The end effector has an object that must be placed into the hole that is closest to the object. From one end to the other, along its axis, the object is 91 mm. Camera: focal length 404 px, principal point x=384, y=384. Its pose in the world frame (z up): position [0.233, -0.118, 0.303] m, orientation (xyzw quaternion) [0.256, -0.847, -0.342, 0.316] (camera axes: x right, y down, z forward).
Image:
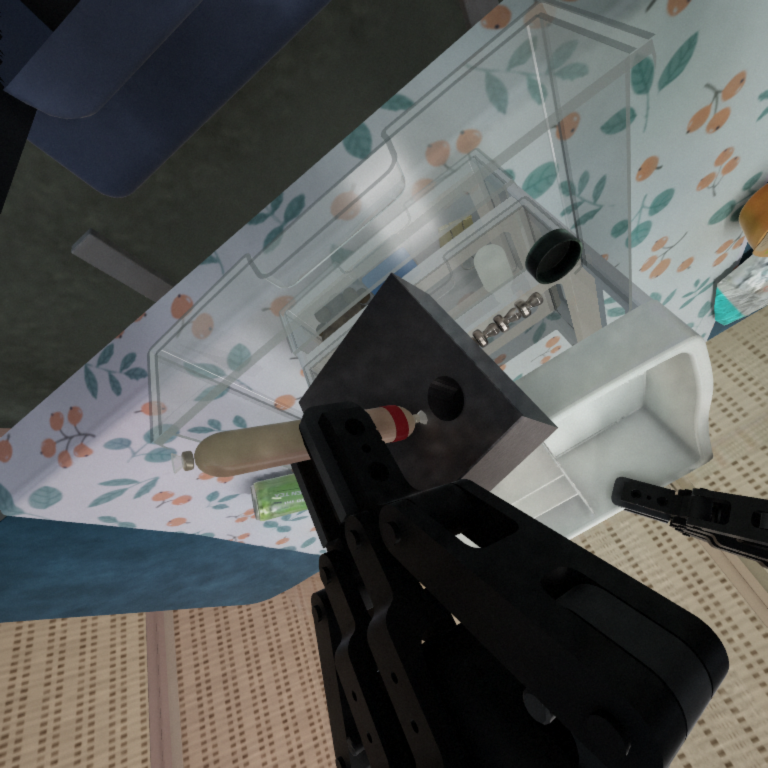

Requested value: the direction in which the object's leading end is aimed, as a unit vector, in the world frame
[-0.93, -0.36, -0.09]
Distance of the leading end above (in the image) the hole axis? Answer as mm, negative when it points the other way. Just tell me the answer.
-9.6
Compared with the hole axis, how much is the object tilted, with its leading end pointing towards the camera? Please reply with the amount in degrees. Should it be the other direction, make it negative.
9
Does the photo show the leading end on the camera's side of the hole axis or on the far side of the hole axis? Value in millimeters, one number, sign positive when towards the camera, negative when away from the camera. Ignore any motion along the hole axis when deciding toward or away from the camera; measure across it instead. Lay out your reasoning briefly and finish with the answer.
Leading end at x=422, y=417, hole at x=445, y=398
Gap along the axis ≈ 1.0 mm
Pushed straight in, it lands at x=424, y=417
Its miss has a component of 14.9 px away from the camera
Scale that way ≈ 1.99 px/mm
Offset = 14.9 / 1.99 = 7.5 mm
=> -7.5
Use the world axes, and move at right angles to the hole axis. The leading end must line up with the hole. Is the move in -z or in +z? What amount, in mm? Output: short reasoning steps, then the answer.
Move down in the image ≈ -9.6 mm, along [-0.02, 0.77, 0.64]
Move away from the camera ≈ -7.5 mm, along [-0.01, 0.64, -0.77]
z: -9.6 × 0.64 + -7.5 × -0.77 = -0.4 mm
=> -z, 0.4 mm
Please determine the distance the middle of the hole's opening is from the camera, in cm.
16.2 cm
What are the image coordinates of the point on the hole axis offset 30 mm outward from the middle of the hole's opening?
x=394, y=382
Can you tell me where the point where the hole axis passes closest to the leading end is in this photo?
x=443, y=397
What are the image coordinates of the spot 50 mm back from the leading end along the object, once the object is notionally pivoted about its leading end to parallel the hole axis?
x=326, y=394
